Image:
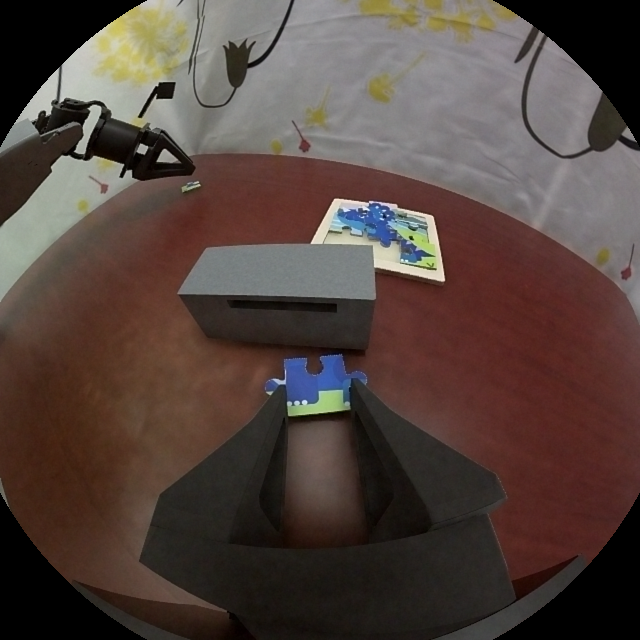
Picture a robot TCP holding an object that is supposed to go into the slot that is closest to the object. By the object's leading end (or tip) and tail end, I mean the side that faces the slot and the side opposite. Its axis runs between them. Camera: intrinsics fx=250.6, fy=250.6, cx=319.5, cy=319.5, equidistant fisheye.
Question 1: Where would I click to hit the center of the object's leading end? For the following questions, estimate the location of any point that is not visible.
(313, 358)
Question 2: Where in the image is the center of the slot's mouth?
(279, 305)
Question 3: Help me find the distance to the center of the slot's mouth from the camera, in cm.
11.6 cm
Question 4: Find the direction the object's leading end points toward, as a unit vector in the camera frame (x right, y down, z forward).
[-0.13, -0.79, 0.60]
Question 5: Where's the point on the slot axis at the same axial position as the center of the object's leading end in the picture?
(273, 325)
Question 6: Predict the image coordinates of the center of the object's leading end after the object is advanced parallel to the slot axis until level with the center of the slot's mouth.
(316, 339)
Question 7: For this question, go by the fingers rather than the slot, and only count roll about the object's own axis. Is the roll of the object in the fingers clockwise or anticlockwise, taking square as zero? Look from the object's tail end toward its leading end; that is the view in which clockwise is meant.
clockwise
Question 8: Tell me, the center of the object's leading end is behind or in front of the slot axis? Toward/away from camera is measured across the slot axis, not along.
behind
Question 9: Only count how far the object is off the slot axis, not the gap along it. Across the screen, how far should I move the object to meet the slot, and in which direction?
21 mm to the left
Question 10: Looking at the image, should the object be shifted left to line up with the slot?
Yes
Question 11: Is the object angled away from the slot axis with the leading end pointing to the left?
yes
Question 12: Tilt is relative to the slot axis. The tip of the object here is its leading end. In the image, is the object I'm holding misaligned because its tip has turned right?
No
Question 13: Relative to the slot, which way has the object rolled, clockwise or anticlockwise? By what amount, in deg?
7 degrees clockwise
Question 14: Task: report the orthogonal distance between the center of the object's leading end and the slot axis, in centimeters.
3.0
